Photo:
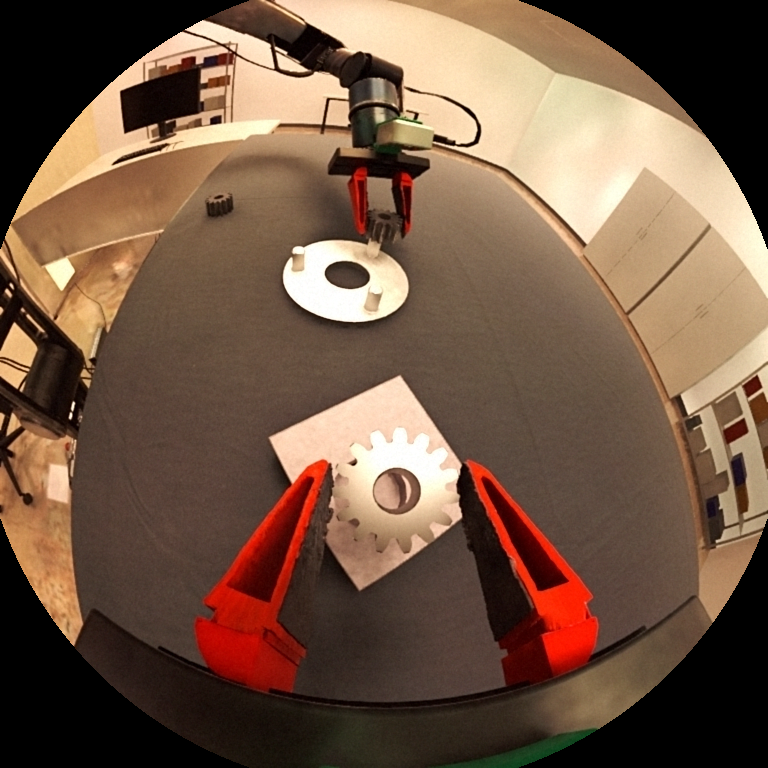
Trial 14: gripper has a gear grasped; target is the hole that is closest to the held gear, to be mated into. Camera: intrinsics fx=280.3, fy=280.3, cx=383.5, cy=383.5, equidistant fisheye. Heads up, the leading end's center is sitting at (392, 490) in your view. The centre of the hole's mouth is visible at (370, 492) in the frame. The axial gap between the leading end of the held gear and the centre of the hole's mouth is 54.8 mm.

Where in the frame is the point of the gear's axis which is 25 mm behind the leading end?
(397, 490)

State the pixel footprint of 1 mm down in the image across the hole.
1.6

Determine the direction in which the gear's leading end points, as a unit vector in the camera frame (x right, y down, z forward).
[-0.03, 0.37, 0.93]

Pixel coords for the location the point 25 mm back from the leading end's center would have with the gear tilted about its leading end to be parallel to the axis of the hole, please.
(412, 481)

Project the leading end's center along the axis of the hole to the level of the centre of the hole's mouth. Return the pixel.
(368, 501)

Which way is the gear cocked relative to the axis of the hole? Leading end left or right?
right

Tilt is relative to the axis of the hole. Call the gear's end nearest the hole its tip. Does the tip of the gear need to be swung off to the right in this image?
No.

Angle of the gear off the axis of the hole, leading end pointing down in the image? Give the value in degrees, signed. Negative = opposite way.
-7

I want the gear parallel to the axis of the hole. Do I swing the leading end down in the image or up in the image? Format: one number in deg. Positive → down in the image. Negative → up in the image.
7

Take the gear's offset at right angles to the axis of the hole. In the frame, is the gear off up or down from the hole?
down

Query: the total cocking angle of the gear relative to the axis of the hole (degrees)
13°
